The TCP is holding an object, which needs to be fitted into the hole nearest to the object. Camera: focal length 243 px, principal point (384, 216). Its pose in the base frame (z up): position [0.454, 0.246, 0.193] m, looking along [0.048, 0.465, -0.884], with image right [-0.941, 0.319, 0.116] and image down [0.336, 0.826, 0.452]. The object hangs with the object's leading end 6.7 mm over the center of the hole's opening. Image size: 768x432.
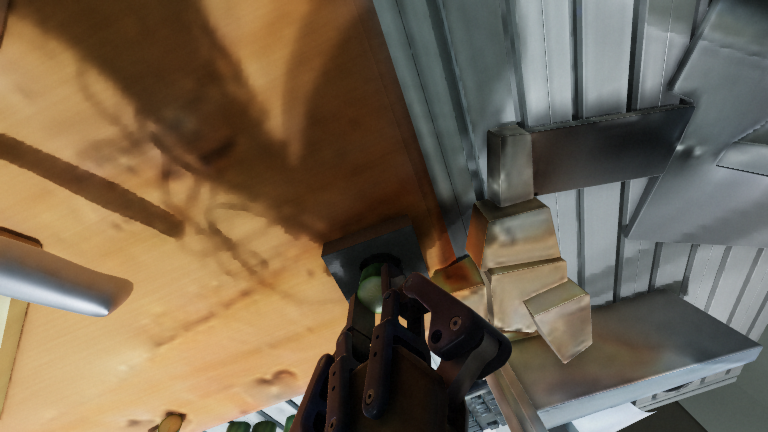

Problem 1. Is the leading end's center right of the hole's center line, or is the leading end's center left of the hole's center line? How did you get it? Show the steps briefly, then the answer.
Leading end at (380, 281), hole at (381, 271)
Gap along the axis ≈ 6.7 mm
Pushed straight in, it lands at (379, 275)
Its miss has a component of 1.8 px left
Scale that way ≈ 1.12 px/mm
Offset = 1.8 / 1.12 = 1.6 mm
So: left

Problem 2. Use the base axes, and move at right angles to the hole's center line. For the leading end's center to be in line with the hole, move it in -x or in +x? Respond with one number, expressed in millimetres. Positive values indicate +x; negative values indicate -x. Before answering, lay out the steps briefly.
Move right ≈ 1.6 mm, along [-0.98, 0.21, 0.00]
Move away from the camera ≈ -5.2 mm, along [0.21, 0.98, 0.00]
x: 1.6 × -0.98 + -5.2 × 0.21 = -2.7 mm
So: -2.7

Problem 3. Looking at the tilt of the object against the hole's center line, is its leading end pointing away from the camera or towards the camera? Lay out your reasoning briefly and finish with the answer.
Leading end at (380, 281)
10 mm back along its center line: (379, 287)
If it were straight, that would be at (381, 289)
The difference has a component of 1.6 px towards the camera
At about 0.9 px/mm, that's 1.6 / 0.9 = 1.8 mm
Its back end leans asin(1.8 / 10) = 10° that way, so its leading end points away from the camera
So: away

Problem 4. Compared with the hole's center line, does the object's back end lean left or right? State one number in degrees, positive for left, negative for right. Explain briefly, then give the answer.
Leading end at (380, 281)
10 mm back along its center line: (379, 287)
If it were straight, that would be at (381, 289)
The difference has a component of 1.7 px left
At about 1.2 px/mm, that's 1.7 / 1.2 = 1.4 mm
Its back end leans asin(1.4 / 10) = 8° that way, so its leading end points right
So: +8

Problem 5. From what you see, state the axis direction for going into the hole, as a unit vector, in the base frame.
[0.00, 0.00, -1.00]

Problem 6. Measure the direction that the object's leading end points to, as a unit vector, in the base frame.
[-0.10, 0.21, -0.97]

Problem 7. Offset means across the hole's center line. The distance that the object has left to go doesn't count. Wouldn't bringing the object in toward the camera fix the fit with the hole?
Yes

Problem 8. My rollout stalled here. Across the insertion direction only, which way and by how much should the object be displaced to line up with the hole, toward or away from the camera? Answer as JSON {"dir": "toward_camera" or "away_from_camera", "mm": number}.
{"dir": "toward_camera", "mm": 5.2}

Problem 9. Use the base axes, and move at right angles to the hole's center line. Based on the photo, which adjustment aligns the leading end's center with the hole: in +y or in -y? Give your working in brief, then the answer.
Move right ≈ 1.6 mm, along [-0.98, 0.21, 0.00]
Move away from the camera ≈ -5.2 mm, along [0.21, 0.98, 0.00]
y: 1.6 × 0.21 + -5.2 × 0.98 = -4.8 mm
So: -y

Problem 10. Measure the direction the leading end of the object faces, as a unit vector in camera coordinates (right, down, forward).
[0.05, -0.30, 0.95]
